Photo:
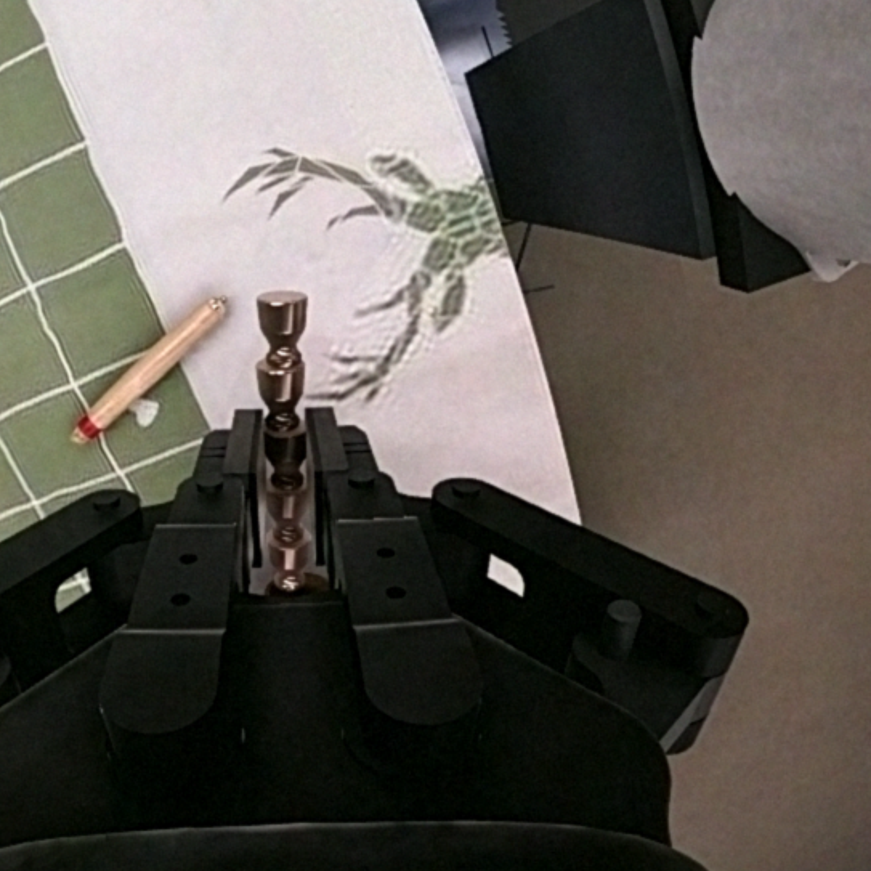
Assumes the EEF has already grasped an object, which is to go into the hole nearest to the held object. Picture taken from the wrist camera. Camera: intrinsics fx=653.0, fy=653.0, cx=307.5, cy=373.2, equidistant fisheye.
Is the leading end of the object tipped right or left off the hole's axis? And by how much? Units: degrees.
Left, 0.7°
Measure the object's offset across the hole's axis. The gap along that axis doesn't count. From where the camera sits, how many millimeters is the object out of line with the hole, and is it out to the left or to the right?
2 mm, to the left
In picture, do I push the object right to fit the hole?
Yes
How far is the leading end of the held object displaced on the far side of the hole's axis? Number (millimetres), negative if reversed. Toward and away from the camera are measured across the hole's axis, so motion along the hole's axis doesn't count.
-3
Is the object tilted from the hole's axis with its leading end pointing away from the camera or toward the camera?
Away
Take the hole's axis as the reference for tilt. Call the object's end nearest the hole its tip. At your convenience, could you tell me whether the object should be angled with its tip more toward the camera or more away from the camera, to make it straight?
Toward
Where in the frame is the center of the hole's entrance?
(299, 591)
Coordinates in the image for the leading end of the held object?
(290, 583)
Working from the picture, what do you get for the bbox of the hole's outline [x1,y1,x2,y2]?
[269, 575, 329, 609]
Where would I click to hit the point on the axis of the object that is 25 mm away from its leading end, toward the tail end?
(287, 506)
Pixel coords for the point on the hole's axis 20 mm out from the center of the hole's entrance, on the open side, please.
(296, 531)
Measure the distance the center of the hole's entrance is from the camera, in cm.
18.8 cm
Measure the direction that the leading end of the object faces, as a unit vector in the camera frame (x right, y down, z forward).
[0.02, 0.94, 0.34]
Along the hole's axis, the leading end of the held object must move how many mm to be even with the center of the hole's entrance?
6 mm
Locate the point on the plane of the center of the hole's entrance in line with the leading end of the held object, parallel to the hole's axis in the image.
(290, 599)
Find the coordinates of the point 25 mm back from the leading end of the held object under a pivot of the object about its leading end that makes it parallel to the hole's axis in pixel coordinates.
(285, 503)
